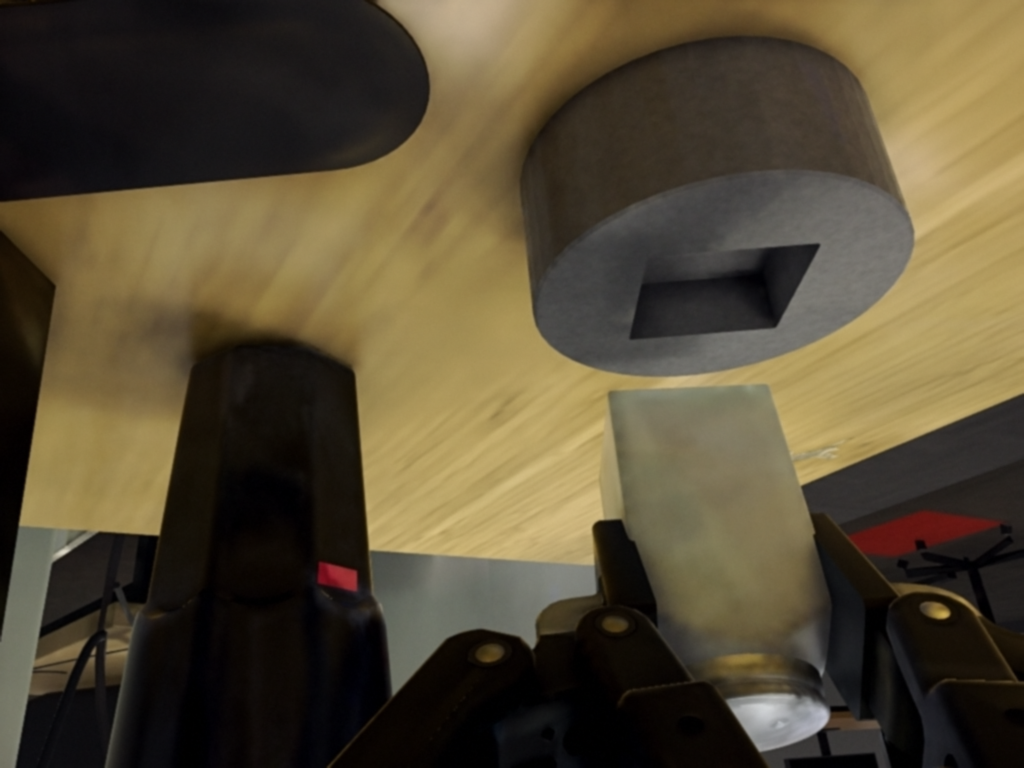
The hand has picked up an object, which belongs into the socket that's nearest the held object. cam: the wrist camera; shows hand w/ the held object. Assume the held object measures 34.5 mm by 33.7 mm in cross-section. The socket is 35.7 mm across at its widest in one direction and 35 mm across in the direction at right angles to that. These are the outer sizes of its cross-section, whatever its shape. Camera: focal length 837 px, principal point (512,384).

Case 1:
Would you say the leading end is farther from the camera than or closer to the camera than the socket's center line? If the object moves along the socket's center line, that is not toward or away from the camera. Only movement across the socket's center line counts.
Farther

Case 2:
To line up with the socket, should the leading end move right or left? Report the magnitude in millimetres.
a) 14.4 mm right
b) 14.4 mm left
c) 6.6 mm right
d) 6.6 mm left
a

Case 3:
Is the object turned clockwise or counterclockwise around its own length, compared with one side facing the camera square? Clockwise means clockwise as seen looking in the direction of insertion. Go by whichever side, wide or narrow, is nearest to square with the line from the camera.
Clockwise

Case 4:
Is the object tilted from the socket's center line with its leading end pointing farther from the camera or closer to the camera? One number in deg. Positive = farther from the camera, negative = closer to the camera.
15.0

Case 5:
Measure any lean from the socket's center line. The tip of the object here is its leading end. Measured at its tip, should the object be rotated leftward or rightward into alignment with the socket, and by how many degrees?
Rightward, 1.8°

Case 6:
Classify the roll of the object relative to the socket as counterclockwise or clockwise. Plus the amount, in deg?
0.6° clockwise

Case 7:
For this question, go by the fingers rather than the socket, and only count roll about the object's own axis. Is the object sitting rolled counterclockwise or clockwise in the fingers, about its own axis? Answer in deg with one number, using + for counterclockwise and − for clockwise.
-1.9
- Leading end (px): (678,433)
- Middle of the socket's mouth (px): (717,295)
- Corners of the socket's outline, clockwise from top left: (647,256), (821,243), (776,328), (628,340)
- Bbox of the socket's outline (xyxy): [628, 243, 821, 340]
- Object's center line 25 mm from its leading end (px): (698,529)
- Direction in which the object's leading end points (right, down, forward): [-0.04, -0.76, 0.65]
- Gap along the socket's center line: 25.0 mm
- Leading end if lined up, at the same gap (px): (739,397)
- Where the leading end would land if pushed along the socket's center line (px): (660,337)
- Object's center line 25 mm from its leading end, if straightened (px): (697,541)
